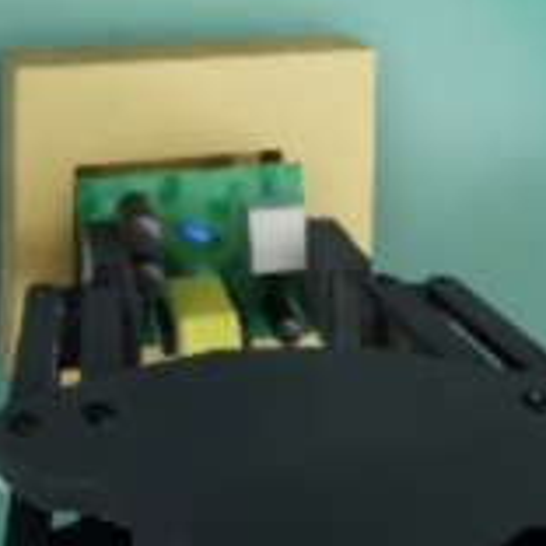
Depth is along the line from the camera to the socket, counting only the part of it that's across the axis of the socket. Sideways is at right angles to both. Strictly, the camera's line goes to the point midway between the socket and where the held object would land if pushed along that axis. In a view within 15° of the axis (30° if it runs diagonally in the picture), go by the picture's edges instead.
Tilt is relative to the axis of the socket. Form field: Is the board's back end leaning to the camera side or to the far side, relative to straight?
The back end leans 9.4° to the camera side.
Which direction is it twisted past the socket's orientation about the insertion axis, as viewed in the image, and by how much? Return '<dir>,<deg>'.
counterclockwise,3.8
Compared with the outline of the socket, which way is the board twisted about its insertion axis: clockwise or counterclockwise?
It's twisted counterclockwise.
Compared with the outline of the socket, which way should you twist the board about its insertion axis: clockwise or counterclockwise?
Twist it clockwise.
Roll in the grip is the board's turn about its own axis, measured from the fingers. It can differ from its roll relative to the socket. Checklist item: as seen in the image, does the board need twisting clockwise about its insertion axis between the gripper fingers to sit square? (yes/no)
Yes
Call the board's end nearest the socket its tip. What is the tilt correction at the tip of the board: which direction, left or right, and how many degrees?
Left, 7.2°
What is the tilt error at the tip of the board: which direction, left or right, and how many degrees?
Right, 7.2°
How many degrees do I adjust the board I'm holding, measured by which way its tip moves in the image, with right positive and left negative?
-7.2°
